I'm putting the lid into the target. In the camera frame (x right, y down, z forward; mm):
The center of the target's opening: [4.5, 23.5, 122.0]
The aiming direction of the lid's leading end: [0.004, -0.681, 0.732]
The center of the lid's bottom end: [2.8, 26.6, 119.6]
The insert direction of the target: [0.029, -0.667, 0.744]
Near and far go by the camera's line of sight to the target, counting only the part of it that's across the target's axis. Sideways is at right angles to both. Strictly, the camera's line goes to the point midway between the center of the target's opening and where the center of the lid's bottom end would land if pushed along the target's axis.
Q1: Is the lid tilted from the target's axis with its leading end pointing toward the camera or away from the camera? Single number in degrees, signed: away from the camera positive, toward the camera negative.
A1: -1.0
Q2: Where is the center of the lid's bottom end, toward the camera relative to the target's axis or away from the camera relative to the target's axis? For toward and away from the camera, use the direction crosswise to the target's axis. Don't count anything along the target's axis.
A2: Away
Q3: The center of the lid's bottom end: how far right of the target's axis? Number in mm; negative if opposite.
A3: -2
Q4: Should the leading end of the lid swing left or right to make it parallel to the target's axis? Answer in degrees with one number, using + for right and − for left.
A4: +1.4
